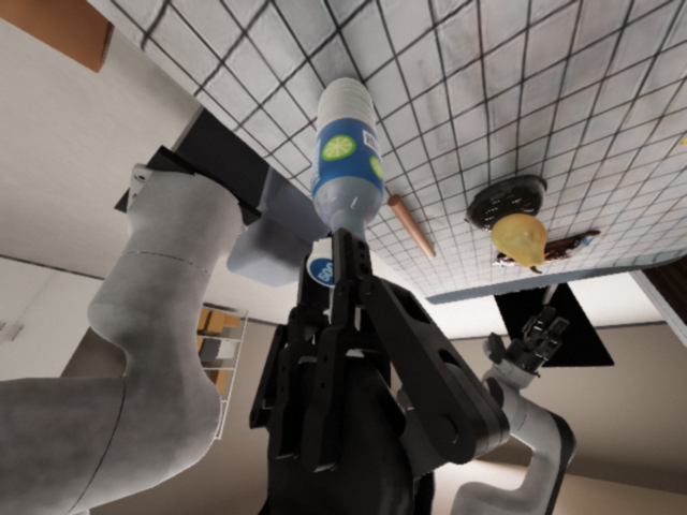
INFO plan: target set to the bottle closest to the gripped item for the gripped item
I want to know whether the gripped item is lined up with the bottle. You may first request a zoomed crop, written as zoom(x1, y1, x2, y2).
zoom(290, 190, 400, 300)
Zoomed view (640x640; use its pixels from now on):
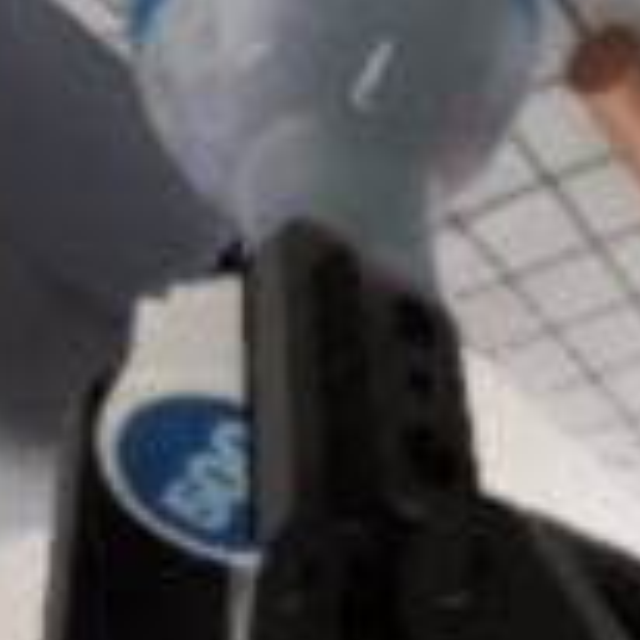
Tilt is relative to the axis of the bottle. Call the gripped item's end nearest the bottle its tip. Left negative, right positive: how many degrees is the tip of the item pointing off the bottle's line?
14°
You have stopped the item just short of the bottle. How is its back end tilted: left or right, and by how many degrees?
Left, 14°
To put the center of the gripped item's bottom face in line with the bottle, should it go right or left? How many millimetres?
10.0 mm right
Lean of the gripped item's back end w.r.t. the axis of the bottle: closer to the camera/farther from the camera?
Closer
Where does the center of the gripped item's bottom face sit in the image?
[261, 380]
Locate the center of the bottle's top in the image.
[340, 298]
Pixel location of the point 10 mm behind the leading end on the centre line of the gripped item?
[238, 435]
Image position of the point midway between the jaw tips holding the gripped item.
[236, 385]
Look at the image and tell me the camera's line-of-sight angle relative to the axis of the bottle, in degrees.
56
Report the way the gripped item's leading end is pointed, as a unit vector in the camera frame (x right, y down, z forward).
[0.24, -0.65, 0.72]
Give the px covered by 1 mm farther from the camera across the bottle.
4.4
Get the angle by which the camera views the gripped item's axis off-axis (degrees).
44
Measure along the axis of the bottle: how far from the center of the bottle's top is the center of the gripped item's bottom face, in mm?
12.3 mm
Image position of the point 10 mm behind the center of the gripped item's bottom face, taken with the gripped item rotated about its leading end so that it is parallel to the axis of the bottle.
[260, 453]
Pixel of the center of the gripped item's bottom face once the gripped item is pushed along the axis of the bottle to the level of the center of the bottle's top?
[262, 297]
